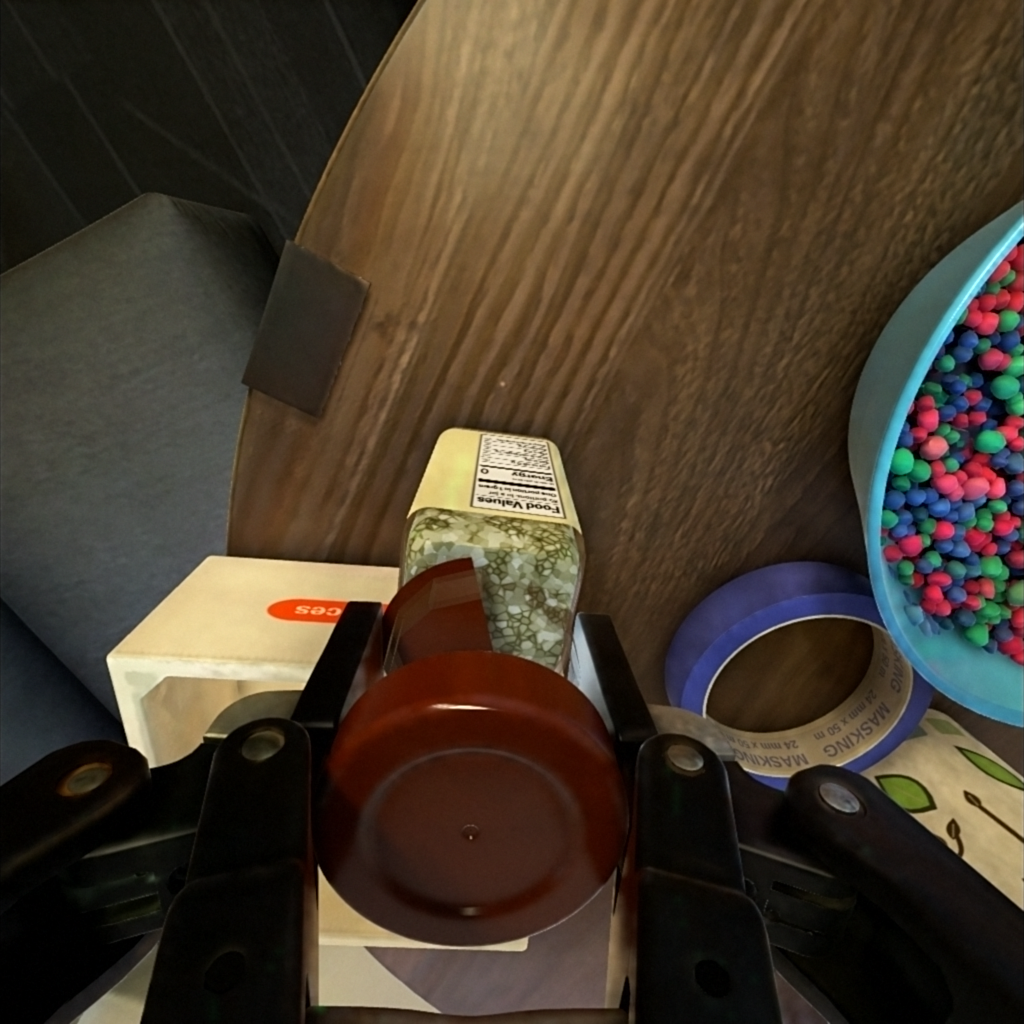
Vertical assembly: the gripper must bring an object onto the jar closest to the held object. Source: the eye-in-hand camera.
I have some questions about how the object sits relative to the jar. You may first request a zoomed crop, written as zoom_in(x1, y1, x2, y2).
zoom_in(130, 514, 640, 1024)
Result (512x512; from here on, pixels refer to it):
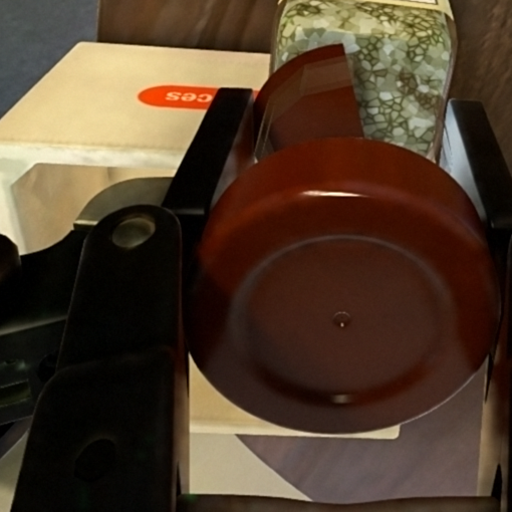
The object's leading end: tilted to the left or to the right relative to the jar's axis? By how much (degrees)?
1° left
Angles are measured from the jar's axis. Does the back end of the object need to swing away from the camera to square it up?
Yes
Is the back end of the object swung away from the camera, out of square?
No
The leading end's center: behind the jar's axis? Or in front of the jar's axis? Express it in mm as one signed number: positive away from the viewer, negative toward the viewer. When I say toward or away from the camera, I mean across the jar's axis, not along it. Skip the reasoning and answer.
0
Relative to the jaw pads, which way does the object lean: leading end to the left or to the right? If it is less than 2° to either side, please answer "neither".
neither
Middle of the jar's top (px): (352, 164)
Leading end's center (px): (344, 259)
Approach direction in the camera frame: [-0.01, -0.41, 0.91]
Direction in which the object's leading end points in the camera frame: [-0.04, -0.31, 0.95]
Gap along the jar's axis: 22 mm
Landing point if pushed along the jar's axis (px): (350, 163)
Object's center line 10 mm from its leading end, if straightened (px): (340, 317)
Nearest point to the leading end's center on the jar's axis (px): (347, 260)
